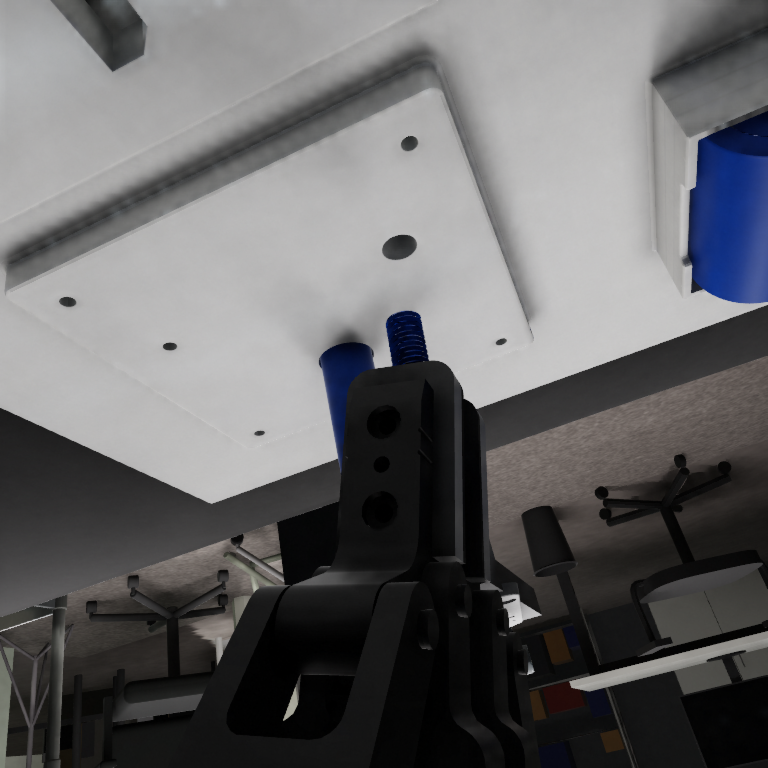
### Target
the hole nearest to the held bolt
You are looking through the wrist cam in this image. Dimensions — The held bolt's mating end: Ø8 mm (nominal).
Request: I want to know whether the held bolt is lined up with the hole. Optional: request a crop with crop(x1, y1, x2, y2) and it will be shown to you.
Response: crop(250, 140, 480, 370)
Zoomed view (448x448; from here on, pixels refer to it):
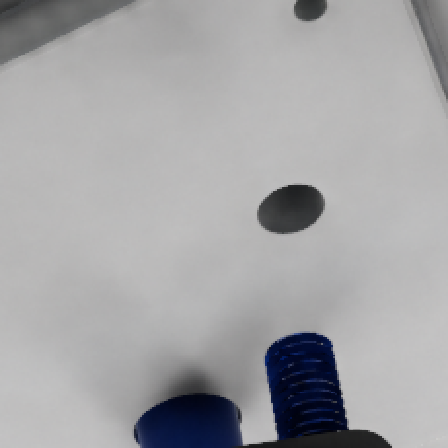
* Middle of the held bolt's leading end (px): [297, 350]
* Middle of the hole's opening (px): [291, 209]
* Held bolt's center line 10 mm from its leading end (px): [311, 423]
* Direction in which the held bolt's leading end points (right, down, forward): [-0.13, -0.87, 0.48]
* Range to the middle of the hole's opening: 17.2 cm
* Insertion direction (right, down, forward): [-0.20, -0.84, 0.50]
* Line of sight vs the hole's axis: 49 degrees
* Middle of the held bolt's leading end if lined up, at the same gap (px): [337, 374]
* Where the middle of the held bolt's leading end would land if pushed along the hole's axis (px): [253, 181]
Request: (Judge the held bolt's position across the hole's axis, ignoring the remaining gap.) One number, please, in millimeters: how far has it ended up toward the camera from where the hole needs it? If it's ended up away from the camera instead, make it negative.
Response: +7.1 mm
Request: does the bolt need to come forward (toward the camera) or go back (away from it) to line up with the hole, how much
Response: back, 7.1 mm
